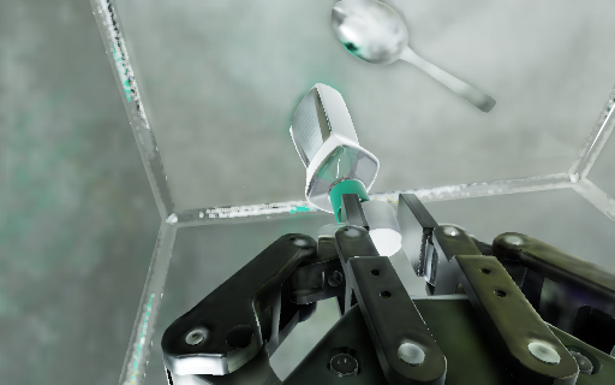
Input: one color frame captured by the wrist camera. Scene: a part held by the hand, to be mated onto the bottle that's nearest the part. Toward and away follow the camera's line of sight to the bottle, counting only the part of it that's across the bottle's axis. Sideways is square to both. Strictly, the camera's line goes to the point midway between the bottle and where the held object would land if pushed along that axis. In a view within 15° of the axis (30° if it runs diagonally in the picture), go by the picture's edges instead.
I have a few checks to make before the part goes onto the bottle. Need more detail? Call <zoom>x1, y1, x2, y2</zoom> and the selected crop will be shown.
<zoom>300, 150, 430, 280</zoom>
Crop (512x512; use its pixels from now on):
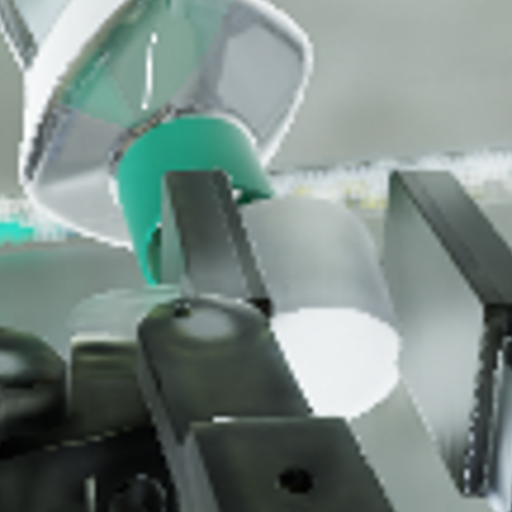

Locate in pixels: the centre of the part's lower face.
(279, 261)

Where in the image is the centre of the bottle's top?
(215, 247)

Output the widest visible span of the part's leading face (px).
188 px

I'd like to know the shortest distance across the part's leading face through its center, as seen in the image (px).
124 px

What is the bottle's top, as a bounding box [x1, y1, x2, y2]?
[140, 186, 290, 304]

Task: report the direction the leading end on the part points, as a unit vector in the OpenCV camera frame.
[-0.06, -0.68, 0.73]

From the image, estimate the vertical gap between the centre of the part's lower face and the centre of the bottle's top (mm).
6.3 mm

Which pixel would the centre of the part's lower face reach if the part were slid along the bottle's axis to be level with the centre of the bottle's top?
(265, 229)

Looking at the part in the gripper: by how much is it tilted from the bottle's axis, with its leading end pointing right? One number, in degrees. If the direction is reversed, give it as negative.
7.2

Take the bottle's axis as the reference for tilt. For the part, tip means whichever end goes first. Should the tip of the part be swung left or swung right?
It should be swung left.

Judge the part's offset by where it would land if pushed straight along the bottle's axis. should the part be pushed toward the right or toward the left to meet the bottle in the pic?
toward the left
